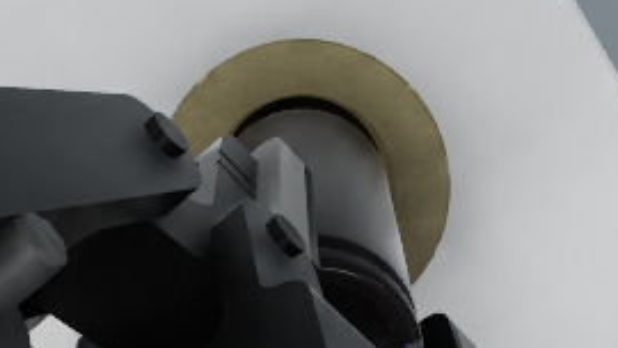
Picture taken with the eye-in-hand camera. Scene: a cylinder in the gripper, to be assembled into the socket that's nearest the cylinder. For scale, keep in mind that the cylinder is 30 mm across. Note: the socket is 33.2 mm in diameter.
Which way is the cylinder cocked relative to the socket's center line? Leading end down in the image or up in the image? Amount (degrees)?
Unclear from this view: probably between 48.0 degrees up and 7.0 degrees down. I'd look again from closer, or from another side.
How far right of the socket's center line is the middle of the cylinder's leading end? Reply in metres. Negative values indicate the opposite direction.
-0.0002
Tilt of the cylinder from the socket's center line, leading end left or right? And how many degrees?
Hard to tell from this view: probably between 48.0 degrees left and 7.0 degrees right. I'd look again from closer, or from another side.
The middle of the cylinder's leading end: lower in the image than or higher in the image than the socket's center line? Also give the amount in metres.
0.0001 m higher
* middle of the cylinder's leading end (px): (301,188)
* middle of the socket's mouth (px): (302,186)
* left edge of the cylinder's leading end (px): (216,188)
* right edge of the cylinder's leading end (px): (386,187)
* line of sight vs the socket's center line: 3.3 degrees
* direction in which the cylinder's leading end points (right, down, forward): [-0.06, -0.26, 0.96]
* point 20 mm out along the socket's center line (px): (303,193)
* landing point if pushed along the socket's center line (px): (301,186)
